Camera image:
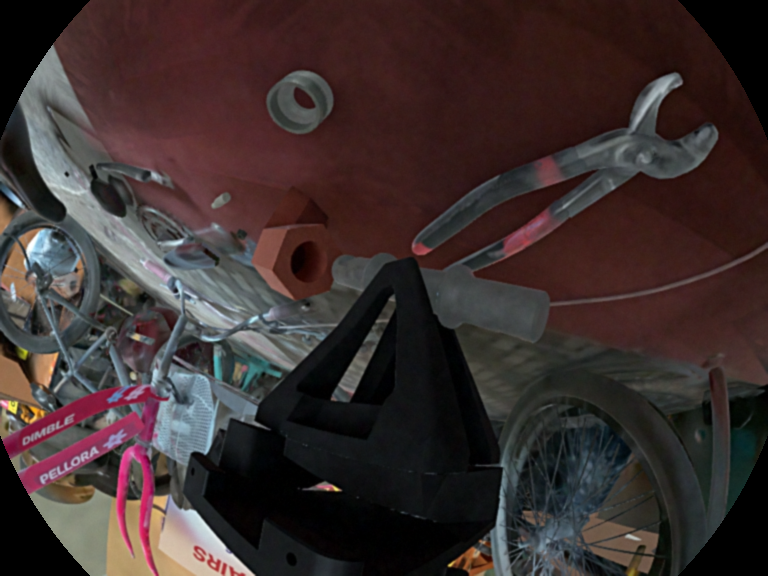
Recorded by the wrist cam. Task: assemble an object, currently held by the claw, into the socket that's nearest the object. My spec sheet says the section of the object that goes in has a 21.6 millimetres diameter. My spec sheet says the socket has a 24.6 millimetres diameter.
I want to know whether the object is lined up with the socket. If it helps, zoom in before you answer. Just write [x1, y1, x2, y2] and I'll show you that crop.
[280, 130, 480, 330]
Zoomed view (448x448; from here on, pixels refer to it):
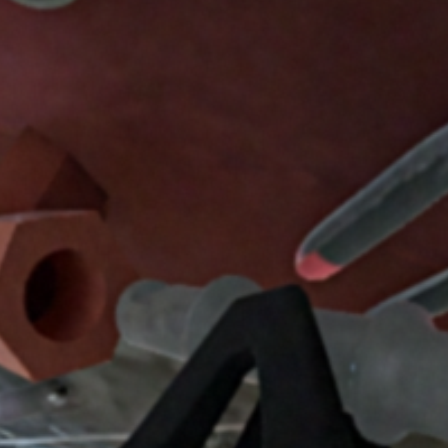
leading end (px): (142, 312)
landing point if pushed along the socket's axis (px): (96, 301)
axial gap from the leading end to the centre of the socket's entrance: 0.0222 m
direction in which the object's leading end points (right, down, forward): [-0.68, -0.18, 0.71]
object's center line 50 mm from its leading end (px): (296, 349)

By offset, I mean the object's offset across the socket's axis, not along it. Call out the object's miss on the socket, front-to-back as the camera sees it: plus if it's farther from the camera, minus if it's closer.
+9.5 mm

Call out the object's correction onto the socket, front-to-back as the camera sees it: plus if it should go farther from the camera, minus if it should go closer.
-9.5 mm
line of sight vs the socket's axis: 28 deg
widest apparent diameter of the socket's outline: 94 px
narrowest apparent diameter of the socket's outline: 81 px

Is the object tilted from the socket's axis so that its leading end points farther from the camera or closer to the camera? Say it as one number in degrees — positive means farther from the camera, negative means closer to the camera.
0
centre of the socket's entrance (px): (66, 295)
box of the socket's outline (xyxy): [23, 248, 105, 341]
